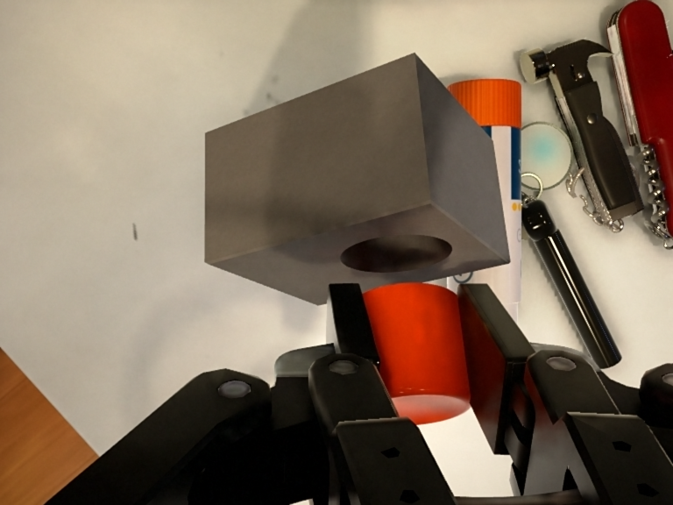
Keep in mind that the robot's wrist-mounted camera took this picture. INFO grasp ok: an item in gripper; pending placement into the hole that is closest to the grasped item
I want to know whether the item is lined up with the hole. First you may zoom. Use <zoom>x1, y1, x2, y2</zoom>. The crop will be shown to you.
<zoom>280, 200, 580, 500</zoom>
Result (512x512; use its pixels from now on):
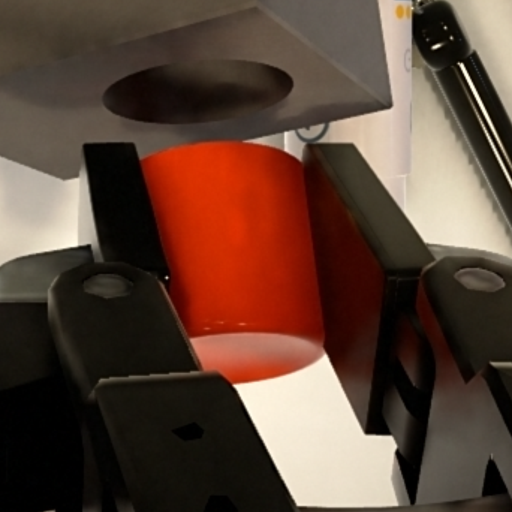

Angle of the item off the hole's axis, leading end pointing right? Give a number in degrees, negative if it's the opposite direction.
-0.5

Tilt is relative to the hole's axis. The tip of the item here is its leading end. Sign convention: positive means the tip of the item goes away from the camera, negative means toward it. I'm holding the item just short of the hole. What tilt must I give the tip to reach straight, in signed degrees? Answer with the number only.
-8.8

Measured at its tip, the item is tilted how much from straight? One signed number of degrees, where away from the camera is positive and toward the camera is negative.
+8.8°

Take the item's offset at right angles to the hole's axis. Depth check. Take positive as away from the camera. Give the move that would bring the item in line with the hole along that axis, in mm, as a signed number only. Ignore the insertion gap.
+4.4

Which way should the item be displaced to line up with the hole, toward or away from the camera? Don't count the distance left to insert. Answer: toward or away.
away

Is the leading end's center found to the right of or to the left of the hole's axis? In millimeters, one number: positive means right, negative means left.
0.5
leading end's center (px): x=209, y=183
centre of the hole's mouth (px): x=197, y=93
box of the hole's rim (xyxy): [101, 59, 293, 123]
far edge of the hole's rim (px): x=200, y=123
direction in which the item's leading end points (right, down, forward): [-0.05, -0.88, 0.48]
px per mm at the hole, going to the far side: 2.2

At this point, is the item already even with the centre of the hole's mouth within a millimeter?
no
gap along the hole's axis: 14.8 mm
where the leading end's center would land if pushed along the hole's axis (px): x=200, y=83
